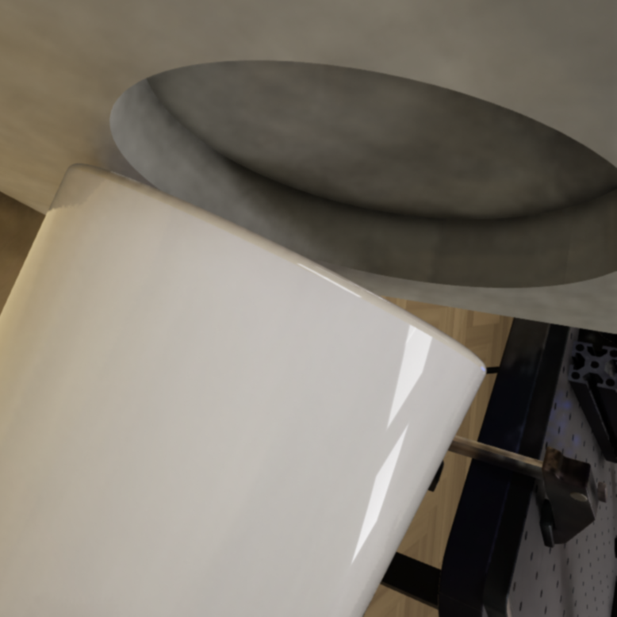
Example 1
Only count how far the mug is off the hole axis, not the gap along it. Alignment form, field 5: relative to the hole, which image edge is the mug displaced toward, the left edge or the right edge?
Left edge

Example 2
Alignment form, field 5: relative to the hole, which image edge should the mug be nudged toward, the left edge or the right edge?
Right edge

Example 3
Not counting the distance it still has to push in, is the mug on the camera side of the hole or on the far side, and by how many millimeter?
On the far side, 16.2 mm.

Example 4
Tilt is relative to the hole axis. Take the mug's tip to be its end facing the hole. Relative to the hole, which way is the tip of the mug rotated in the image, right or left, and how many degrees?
Right, 11 degrees

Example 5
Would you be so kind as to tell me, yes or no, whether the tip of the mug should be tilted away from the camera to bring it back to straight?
Yes

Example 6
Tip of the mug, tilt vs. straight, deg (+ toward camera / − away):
8°

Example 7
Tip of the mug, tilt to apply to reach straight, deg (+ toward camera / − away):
-8°
